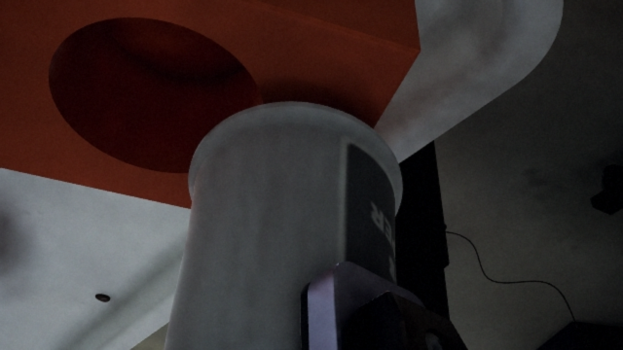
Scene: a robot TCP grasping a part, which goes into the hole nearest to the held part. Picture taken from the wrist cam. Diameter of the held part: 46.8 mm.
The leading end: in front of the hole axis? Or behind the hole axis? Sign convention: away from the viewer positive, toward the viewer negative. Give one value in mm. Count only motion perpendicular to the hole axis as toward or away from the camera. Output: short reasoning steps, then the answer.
Leading end at (295, 186), hole at (158, 106)
Gap along the axis ≈ 14.8 mm
Pushed straight in, it lands at (299, 137)
Its miss has a component of 5.4 px away from the viewer
Scale that way ≈ 2.96 px/mm
Offset = 5.4 / 2.96 = 1.8 mm
Answer: 1.8

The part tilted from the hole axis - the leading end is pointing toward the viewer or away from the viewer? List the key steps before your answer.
Leading end at (295, 186)
30 mm back along its center line: (286, 297)
If it were straight, that would be at (286, 310)
The difference has a component of 12.0 px toward the viewer
At about 2.58 px/mm, that's 12.0 / 2.58 = 4.7 mm
Its back end leans asin(4.7 / 30) = 9° that way, so its leading end points away from the viewer
Answer: Away

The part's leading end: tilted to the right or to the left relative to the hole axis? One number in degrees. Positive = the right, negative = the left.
2
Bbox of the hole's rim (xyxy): [48, 18, 264, 172]
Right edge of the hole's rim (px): (262, 125)
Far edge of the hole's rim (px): (156, 171)
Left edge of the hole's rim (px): (49, 85)
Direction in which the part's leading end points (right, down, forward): [0.03, -0.66, 0.75]
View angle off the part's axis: 43°
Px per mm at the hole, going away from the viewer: 3.1
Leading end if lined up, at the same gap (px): (144, 155)
